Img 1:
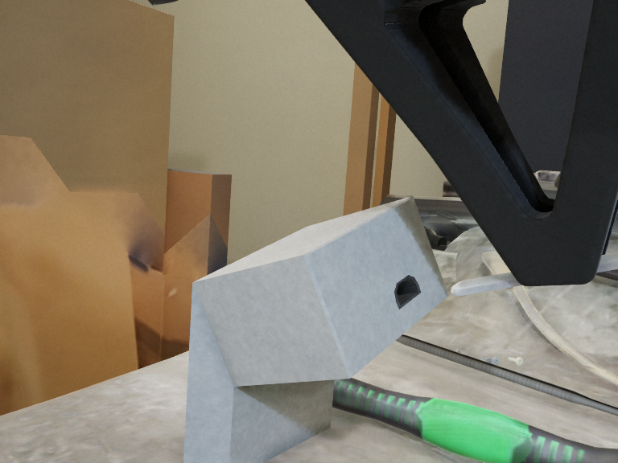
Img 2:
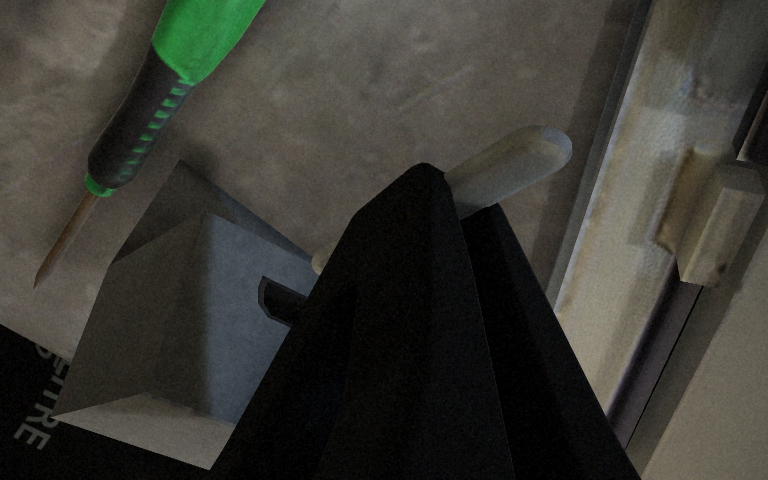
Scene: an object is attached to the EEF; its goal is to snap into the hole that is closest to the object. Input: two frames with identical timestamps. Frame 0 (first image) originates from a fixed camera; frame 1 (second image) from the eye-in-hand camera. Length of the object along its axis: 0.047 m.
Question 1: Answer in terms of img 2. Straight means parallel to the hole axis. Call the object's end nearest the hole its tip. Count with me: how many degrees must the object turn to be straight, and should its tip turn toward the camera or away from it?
3.9 degrees, toward the camera.

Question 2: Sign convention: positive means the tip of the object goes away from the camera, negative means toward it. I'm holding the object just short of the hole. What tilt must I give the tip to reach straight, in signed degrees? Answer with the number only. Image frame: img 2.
-3.9

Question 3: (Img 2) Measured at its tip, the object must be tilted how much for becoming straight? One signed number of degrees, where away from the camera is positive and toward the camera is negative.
-3.9°

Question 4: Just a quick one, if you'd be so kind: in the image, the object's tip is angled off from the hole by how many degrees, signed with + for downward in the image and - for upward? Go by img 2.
+4.8°

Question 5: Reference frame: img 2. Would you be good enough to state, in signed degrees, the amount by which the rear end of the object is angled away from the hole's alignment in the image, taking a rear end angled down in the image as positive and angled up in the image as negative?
-4.8°

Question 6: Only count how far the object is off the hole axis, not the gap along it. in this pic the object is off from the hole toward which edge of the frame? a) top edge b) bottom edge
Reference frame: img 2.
a

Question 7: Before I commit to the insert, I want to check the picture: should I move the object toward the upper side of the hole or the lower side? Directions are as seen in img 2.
Move it toward the lower side in the picture.

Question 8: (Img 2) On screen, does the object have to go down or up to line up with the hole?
Down
